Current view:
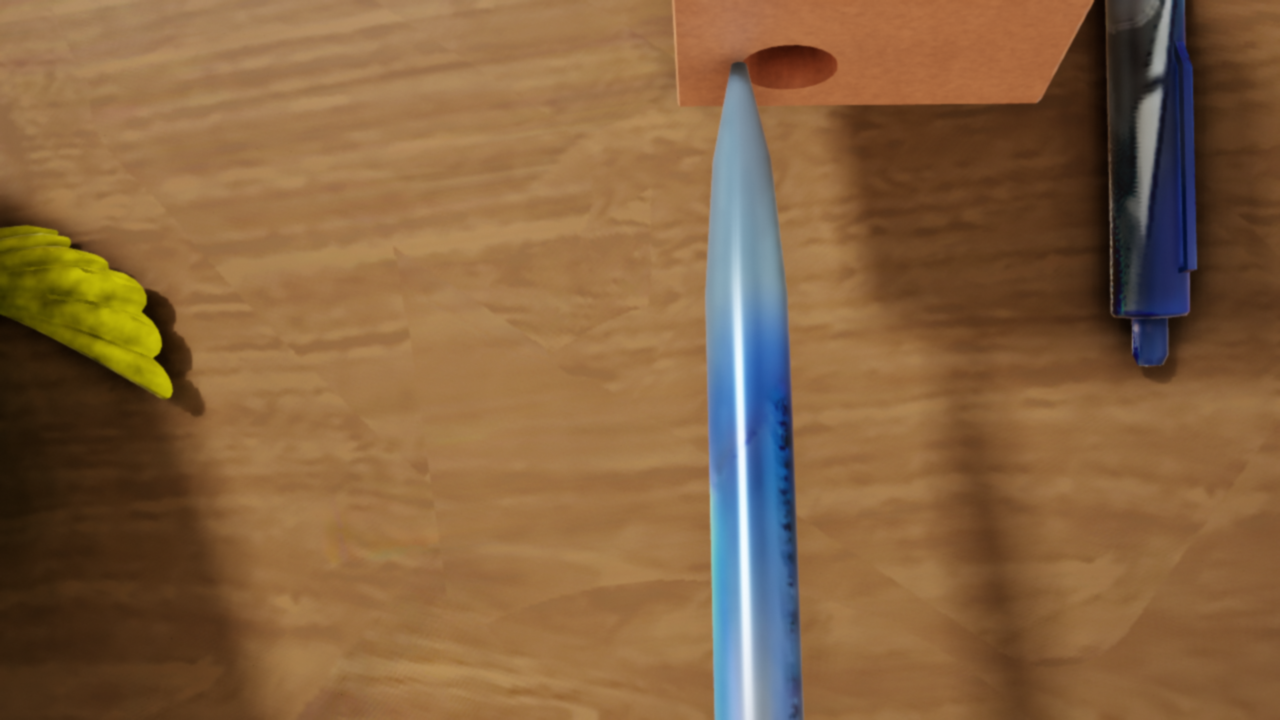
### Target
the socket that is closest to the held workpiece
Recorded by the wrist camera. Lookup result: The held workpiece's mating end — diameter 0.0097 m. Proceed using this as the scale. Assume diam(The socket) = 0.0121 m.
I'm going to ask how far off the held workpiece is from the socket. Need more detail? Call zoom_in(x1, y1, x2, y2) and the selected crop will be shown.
zoom_in(560, 0, 920, 360)
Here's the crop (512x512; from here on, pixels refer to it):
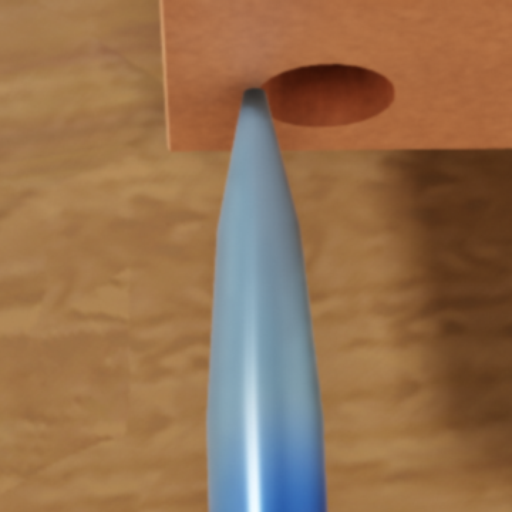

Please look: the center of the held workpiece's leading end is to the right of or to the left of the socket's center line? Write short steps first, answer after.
Leading end at [254, 93], socket at [325, 96]
Gap along the axis ≈ 0.5 mm
Pushed straight in, it lands at [254, 88]
Its miss has a component of 71.1 px to the left
Scale that way ≈ 11.47 px/mm
Offset = 71.1 / 11.47 = 6.2 mm
=> Left

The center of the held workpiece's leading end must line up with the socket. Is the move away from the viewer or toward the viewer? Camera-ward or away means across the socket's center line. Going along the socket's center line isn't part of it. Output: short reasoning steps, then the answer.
Leading end at [254, 93], socket at [325, 96]
Gap along the axis ≈ 0.5 mm
Pushed straight in, it lands at [254, 88]
Its miss has a component of 10.3 px toward the viewer
Scale that way ≈ 5.21 px/mm
Offset = 10.3 / 5.21 = 2.0 mm
=> Away

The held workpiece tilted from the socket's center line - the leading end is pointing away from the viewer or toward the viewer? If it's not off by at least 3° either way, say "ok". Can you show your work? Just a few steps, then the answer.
If it were straight, the held workpiece would be seen about 63° from end-on
It's seen about 63° from end-on
Its back end leans 63 - 63 = 0°
=> ok
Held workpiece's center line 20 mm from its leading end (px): [260, 308]
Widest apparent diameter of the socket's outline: 140 px
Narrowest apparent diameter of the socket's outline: 63 px
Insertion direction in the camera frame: [0.01, -0.97, 0.25]
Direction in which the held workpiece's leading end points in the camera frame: [-0.01, -0.97, 0.26]
